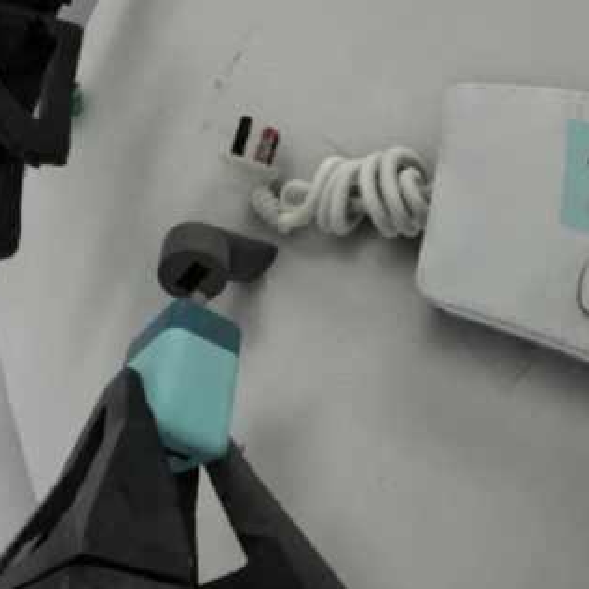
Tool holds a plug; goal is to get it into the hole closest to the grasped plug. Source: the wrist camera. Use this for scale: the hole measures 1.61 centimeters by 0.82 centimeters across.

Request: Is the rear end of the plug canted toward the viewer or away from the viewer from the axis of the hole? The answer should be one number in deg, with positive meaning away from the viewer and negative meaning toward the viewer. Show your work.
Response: If it were straight, the plug would be seen about 44° from end-on
It's seen about 51° from end-on
Its rear end leans 51 - 44 = 7° away from the viewer, so its leading end points toward the viewer
=> +7
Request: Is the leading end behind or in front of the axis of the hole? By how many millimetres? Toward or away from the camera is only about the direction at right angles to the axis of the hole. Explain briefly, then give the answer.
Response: Leading end at (190, 301), hole at (192, 277)
Gap along the axis ≈ 25.0 mm
Pushed straight in, it lands at (194, 259)
Its miss has a component of 18.0 px toward the viewer
Scale that way ≈ 1.84 px/mm
Offset = 18.0 / 1.84 = 9.8 mm
=> In front, 9.8 mm
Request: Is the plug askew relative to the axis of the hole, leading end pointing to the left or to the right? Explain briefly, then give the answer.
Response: Leading end at (190, 301)
50 mm back along its center line: (163, 425)
If it were straight, that would be at (178, 419)
The difference has a component of 14.0 px to the left
At about 3.31 px/mm, that's 14.0 / 3.31 = 4.2 mm
Its rear end leans asin(4.2 / 50) = 5° that way, so its leading end points to the right
=> Right
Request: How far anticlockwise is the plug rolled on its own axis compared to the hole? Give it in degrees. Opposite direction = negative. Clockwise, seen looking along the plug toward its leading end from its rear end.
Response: +2
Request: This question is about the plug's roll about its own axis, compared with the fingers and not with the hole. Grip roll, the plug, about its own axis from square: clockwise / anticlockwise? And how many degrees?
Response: Anticlockwise, 5 degrees
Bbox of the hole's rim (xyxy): [174, 261, 211, 292]
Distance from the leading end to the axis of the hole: 9.8 mm
